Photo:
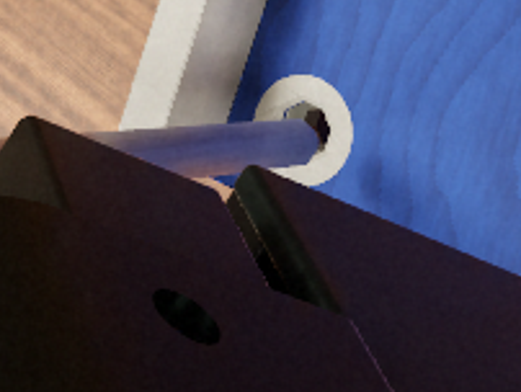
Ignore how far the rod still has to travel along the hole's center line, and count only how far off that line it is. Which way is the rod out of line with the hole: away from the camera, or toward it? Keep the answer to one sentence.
It is out of line toward the camera.
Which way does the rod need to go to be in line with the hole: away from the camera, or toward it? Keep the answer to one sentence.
It needs to go away from the camera.
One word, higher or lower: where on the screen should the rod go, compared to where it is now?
higher
